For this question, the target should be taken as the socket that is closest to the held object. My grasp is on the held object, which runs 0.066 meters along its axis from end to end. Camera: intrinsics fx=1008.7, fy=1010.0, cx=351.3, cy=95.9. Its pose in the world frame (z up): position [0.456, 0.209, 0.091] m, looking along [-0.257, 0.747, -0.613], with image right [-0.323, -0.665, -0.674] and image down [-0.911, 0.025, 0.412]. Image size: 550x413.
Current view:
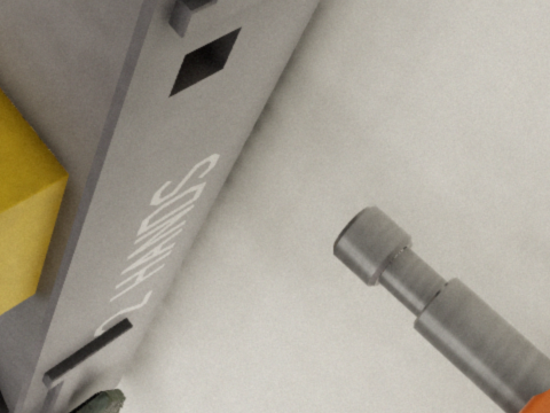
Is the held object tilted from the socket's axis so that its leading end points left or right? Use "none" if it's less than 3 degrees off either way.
Left
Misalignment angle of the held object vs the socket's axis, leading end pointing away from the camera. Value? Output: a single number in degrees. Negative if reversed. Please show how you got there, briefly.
If it were straight, the held object would be seen about 83° from end-on
It's seen about 78° from end-on
Its rear end leans 83 - 78 = 5° toward the camera, so its leading end points away from the camera
=> 5
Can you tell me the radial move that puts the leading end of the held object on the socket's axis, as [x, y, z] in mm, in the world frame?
[-0.2, 0.3, 0.0]
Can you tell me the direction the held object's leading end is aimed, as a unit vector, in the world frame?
[0.73, 0.68, 0.06]
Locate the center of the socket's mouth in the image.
[204, 62]
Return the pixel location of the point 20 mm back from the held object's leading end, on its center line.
[478, 340]
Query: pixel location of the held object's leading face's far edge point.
[357, 231]
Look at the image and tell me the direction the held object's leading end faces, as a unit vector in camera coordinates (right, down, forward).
[-0.73, -0.62, 0.29]
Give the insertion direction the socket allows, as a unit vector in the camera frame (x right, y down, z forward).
[-0.66, -0.72, 0.22]
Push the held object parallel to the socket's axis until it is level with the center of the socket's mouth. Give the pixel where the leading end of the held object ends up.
[205, 60]
